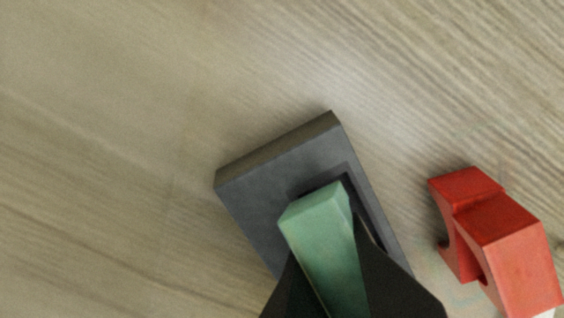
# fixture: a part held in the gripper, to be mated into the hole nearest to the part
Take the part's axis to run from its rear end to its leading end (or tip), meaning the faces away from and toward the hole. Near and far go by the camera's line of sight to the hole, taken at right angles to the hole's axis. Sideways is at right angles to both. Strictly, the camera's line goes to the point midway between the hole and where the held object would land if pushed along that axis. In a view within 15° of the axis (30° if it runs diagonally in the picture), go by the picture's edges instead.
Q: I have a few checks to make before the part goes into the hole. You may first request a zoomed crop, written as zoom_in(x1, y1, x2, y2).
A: zoom_in(210, 68, 460, 318)
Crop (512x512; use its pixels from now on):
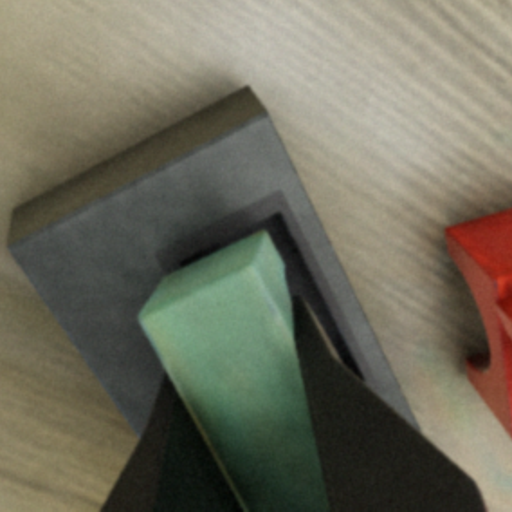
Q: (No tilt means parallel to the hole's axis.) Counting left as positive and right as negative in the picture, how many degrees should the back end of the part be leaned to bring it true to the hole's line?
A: -14°
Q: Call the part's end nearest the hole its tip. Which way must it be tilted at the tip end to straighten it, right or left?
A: left
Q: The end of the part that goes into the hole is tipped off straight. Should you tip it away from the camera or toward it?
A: toward
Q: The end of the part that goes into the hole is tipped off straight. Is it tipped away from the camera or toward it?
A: away
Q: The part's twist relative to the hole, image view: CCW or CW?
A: CCW
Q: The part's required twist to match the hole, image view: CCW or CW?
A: CW
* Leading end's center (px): [269, 356]
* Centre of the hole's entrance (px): [273, 326]
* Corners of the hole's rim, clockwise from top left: [171, 265], [280, 210], [366, 382], [268, 428]
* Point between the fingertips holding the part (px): [250, 338]
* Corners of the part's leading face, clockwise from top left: [163, 276], [265, 227], [379, 439], [274, 477]
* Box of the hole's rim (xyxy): [171, 210, 366, 428]
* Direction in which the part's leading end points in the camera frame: [0.25, -0.20, 0.95]
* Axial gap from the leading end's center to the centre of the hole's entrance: 13 mm
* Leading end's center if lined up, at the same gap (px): [285, 354]
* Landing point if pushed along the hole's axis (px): [259, 328]
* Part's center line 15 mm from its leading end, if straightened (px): [284, 394]
